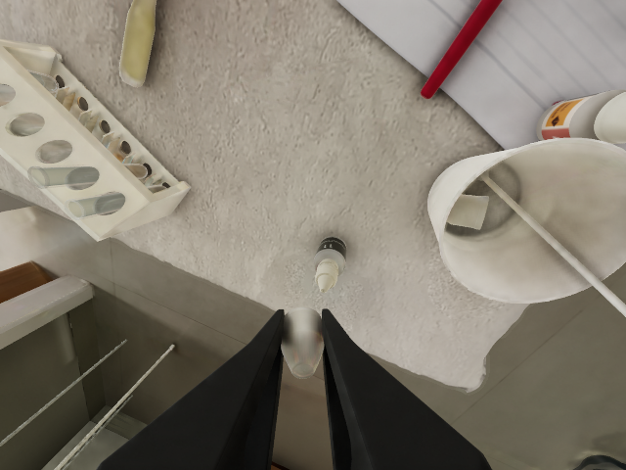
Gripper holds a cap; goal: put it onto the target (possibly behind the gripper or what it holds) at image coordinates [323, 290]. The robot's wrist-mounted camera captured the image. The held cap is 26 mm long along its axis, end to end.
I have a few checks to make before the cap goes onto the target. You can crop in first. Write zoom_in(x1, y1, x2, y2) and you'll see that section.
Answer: zoom_in(240, 250, 370, 380)
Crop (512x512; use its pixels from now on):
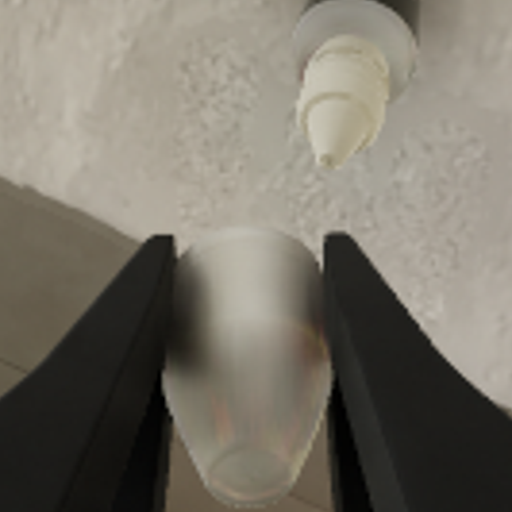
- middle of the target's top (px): (329, 161)
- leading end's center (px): (246, 286)
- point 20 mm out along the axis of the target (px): (301, 259)
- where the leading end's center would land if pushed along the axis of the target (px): (281, 184)
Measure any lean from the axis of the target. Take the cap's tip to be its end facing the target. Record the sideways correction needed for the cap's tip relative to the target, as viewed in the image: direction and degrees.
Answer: Right, 15°
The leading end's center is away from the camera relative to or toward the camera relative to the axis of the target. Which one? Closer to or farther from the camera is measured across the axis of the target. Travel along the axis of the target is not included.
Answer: away
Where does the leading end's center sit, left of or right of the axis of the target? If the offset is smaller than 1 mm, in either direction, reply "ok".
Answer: left
